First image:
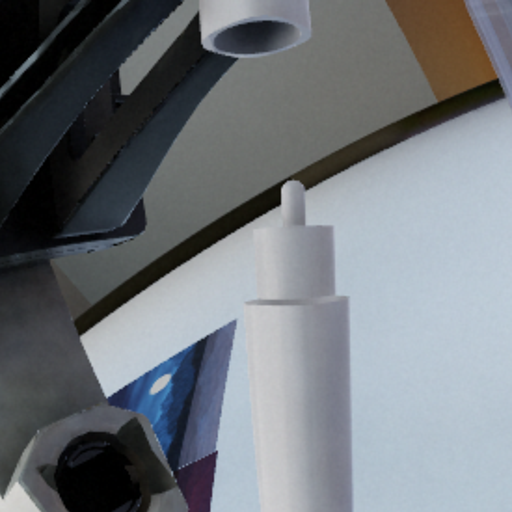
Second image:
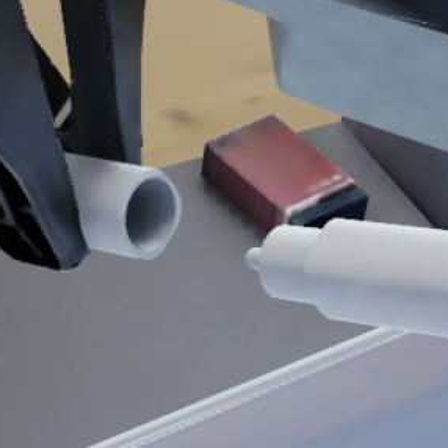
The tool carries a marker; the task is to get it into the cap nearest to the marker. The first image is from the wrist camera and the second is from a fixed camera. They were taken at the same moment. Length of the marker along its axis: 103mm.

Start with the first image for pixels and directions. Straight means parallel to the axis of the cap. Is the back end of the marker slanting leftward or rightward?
It slants leftward.
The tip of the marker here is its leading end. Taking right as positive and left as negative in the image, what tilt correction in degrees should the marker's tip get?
-4°
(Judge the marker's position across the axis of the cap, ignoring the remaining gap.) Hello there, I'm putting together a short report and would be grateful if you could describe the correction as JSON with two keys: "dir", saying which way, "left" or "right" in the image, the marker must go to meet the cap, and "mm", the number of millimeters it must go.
{"dir": "left", "mm": 2.7}
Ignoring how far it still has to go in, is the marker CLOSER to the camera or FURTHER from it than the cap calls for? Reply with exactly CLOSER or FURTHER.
FURTHER
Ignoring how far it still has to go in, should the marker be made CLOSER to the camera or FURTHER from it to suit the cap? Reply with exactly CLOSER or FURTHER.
CLOSER
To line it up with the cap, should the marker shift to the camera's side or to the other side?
the camera's side
